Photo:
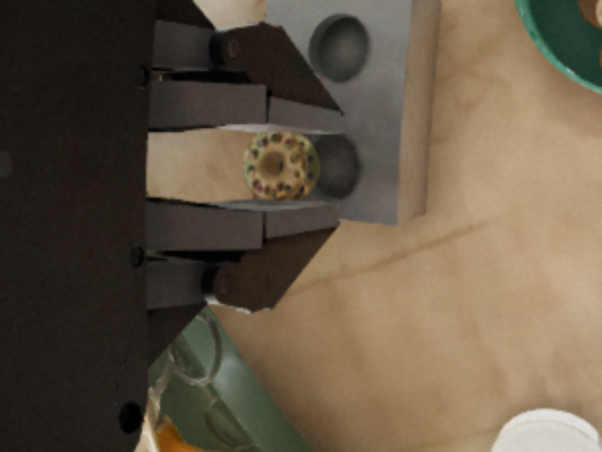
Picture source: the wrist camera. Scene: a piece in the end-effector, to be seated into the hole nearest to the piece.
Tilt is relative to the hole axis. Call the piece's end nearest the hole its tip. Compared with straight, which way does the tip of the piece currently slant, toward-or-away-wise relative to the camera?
Away from the camera
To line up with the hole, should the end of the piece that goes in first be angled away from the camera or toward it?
toward
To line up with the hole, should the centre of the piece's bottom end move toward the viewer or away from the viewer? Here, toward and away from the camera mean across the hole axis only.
Toward
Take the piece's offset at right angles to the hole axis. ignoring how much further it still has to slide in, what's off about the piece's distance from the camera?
it's too far
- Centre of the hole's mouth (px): (329, 166)
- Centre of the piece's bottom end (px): (288, 167)
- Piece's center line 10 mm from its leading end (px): (275, 167)
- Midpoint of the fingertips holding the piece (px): (296, 167)
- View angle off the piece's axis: 22°
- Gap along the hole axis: 17.2 mm
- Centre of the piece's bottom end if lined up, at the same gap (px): (303, 169)
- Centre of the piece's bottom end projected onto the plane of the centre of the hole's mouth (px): (315, 164)
